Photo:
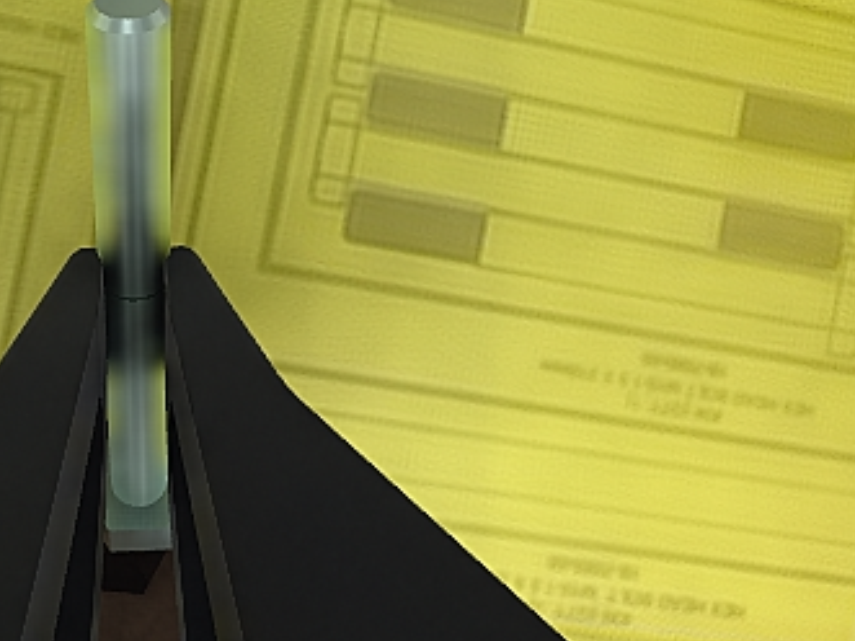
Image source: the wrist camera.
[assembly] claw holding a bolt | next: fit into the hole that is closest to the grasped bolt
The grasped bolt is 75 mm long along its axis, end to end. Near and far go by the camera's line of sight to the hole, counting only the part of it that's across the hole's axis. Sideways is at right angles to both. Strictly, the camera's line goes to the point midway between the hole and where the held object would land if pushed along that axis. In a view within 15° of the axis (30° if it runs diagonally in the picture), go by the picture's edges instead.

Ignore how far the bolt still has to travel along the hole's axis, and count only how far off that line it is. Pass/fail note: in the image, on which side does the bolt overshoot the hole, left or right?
Right

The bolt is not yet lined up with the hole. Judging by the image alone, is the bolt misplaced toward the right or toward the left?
Toward the right

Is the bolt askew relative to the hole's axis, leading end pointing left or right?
Right

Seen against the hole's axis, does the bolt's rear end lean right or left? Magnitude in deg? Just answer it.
14° left

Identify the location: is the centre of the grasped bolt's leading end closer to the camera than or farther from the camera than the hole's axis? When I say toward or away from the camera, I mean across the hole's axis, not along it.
Farther

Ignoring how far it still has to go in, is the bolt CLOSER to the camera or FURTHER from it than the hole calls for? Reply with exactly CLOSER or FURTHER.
FURTHER
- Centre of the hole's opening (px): (110, 535)
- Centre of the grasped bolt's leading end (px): (139, 505)
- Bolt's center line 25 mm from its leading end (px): (136, 377)
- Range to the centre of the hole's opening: 14.7 cm
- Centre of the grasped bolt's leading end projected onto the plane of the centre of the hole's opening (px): (131, 523)
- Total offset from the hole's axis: 0.3 cm
